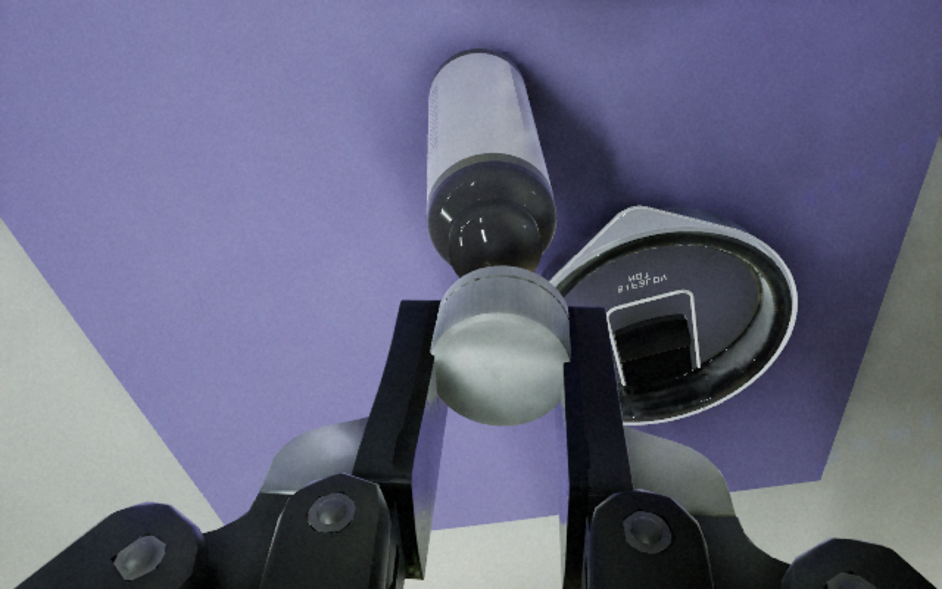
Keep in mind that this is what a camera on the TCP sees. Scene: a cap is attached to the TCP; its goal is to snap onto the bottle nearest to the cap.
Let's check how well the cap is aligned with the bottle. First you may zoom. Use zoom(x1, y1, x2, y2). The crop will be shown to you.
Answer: zoom(340, 180, 590, 430)
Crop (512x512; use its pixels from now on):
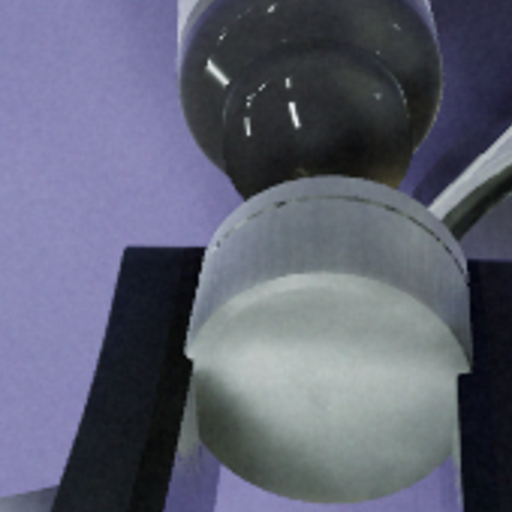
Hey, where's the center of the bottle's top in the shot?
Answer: (318, 153)
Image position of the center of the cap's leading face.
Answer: (334, 293)
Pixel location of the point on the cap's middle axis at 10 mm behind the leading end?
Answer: (328, 367)
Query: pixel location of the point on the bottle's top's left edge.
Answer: (224, 165)
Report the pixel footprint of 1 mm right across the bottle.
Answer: 11.8
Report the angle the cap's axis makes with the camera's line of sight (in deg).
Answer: 33 deg
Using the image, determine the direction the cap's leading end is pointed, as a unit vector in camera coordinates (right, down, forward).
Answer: [0.08, -0.51, 0.86]
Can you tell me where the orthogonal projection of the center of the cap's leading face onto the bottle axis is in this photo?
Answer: (330, 250)
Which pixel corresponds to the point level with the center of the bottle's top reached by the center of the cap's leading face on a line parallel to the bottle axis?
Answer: (322, 194)
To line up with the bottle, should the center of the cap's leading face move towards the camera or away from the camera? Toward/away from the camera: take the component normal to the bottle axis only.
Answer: towards
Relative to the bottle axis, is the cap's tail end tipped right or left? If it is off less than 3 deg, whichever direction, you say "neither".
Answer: left
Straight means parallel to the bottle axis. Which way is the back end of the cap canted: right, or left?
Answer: It's canted left.
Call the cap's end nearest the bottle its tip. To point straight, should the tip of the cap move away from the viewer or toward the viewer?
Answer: toward
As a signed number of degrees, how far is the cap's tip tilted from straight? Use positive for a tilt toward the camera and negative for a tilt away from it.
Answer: -10°
